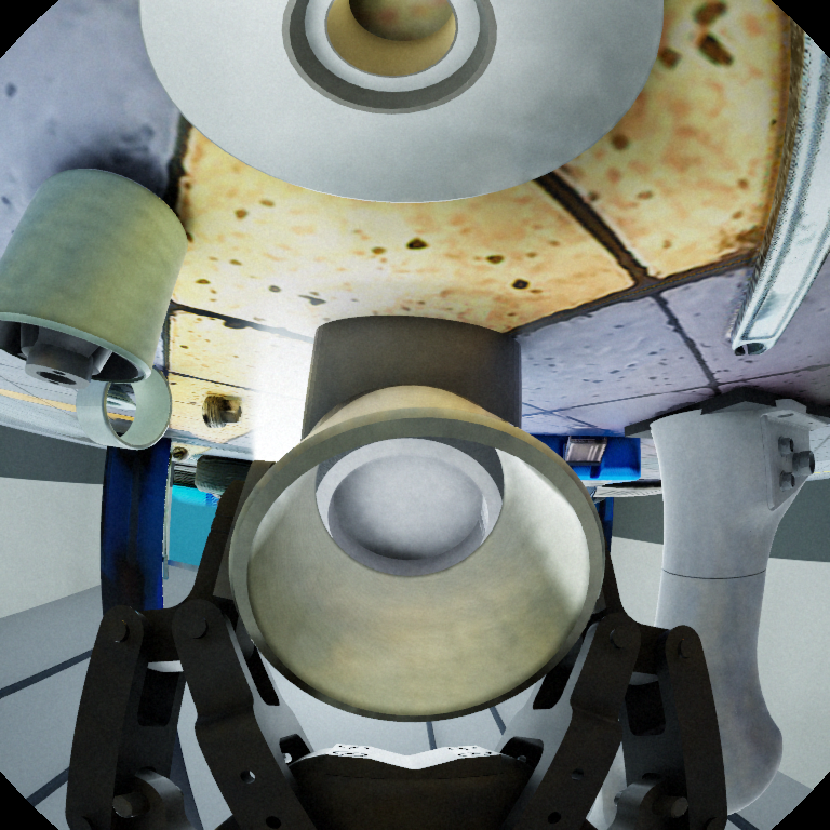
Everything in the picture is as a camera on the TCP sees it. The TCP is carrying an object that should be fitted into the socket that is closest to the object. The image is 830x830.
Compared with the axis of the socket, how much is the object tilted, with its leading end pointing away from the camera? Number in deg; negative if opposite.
+14
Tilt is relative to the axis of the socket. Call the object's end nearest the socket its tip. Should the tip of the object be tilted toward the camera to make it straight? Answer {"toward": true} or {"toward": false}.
{"toward": true}
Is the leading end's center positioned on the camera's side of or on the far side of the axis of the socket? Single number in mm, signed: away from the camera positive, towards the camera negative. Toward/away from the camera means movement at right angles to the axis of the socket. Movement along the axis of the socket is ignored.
-35.0
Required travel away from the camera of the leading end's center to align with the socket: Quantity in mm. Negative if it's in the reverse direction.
+35.0
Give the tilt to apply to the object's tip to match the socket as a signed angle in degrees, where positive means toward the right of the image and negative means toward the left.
+2°
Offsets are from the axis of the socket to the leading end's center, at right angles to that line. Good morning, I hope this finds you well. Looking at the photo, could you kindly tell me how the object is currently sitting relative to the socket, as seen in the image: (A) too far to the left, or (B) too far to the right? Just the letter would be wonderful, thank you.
B
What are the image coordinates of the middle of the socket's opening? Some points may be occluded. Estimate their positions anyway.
[407, 525]
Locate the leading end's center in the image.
[410, 494]
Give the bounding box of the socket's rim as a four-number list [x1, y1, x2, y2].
[327, 453, 488, 580]
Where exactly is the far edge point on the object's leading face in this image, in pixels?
[410, 585]
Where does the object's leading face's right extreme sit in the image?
[515, 492]
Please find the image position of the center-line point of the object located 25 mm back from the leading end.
[413, 526]
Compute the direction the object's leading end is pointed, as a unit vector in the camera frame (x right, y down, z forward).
[-0.04, -0.13, 0.99]
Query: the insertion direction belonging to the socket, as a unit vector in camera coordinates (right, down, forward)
[-0.01, -0.36, 0.93]
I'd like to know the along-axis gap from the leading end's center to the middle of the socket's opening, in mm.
28.7 mm
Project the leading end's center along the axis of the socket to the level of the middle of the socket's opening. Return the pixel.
[410, 453]
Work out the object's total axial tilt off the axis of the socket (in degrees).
14°
